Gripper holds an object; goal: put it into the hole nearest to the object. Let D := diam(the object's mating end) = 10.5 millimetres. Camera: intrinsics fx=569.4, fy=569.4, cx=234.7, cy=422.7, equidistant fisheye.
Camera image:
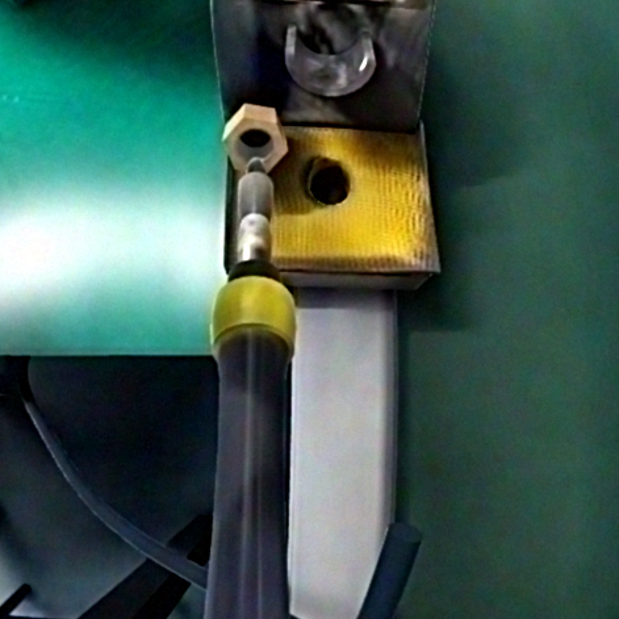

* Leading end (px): (256, 159)
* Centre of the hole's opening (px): (255, 146)
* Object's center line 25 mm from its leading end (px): (255, 201)
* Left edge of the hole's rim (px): (236, 145)
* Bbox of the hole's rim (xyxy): [236, 128, 273, 163]
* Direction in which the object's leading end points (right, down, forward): [0.03, -0.84, 0.54]
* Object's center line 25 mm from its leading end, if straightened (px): (255, 183)
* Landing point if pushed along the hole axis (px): (256, 153)
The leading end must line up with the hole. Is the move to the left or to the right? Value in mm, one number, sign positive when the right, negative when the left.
0
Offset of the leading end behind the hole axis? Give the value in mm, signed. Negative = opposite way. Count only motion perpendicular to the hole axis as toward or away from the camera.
3
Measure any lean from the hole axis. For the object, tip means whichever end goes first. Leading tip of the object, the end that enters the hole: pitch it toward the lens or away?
Away
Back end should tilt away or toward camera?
toward
